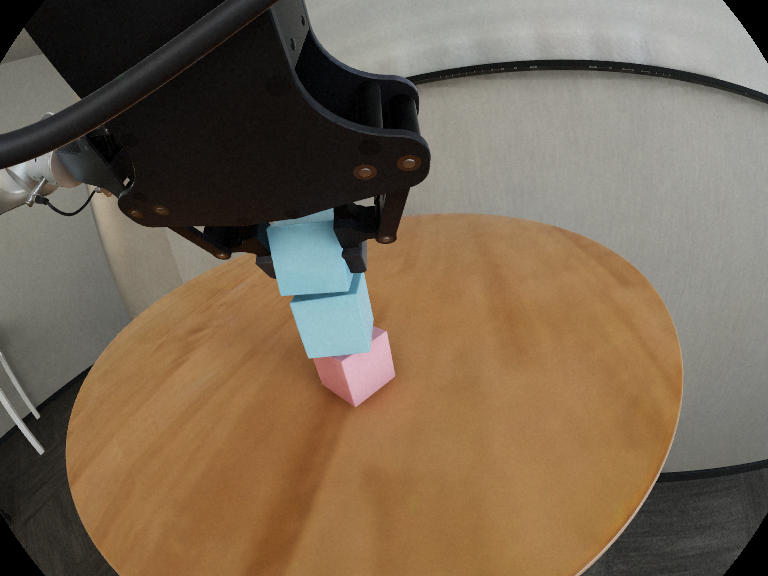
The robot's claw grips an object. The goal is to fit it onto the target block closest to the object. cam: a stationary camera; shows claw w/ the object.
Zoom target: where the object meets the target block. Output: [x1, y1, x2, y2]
[250, 170, 420, 340]
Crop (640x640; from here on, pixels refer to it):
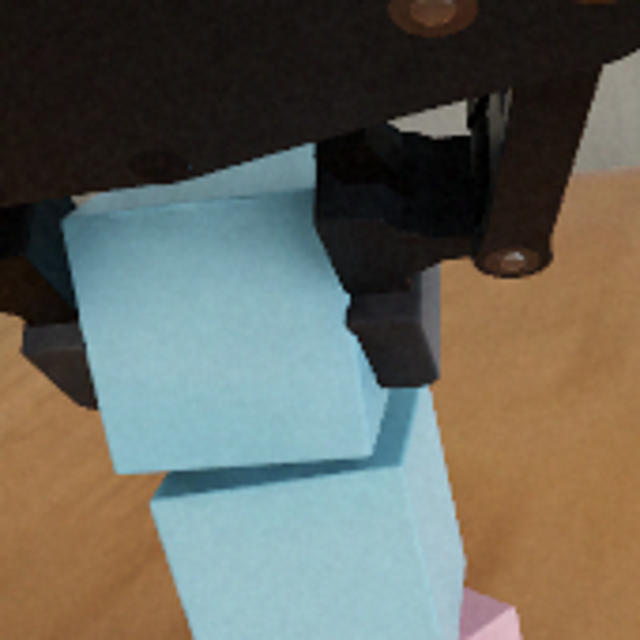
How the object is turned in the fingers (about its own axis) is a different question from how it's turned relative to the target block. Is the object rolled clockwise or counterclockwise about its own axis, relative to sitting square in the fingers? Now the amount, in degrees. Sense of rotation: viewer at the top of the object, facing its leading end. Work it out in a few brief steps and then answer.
Across its leading end, its midline runs from (151, 423) to (387, 404)
Square in the fingers, that would run from (151, 422) to (387, 404)
So it's rolled about 1° counterclockwise
Answer: 1 degree counterclockwise
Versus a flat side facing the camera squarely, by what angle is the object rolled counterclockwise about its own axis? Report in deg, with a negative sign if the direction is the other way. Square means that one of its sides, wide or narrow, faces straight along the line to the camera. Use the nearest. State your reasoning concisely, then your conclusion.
Across its leading end, its midline runs from (151, 423) to (387, 404)
Square to the camera, that would run from (145, 436) to (386, 391)
So it's rolled about 16° clockwise
Answer: -16
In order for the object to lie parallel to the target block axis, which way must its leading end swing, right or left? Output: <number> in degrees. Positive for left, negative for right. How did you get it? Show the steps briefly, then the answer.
Leading end at (266, 413)
30 mm back along its center line: (225, 172)
If it were straight, that would be at (207, 174)
The difference has a component of 18.1 px right
At about 8.76 px/mm, that's 18.1 / 8.76 = 2.1 mm
Its top leans asin(2.1 / 30) = 4° that way, so its leading end points left
Answer: -4
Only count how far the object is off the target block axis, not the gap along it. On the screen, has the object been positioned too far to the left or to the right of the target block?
It has been positioned too far to the left.
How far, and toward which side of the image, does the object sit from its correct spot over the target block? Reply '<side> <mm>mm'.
left 3.0mm
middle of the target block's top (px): (295, 428)
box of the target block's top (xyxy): [145, 366, 426, 501]
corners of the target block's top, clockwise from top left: (210, 400), (426, 366), (403, 464), (145, 501)
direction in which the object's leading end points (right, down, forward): [0.09, 0.90, 0.42]
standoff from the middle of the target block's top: 2.6 mm
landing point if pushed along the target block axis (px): (271, 432)
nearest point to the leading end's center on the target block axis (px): (290, 409)
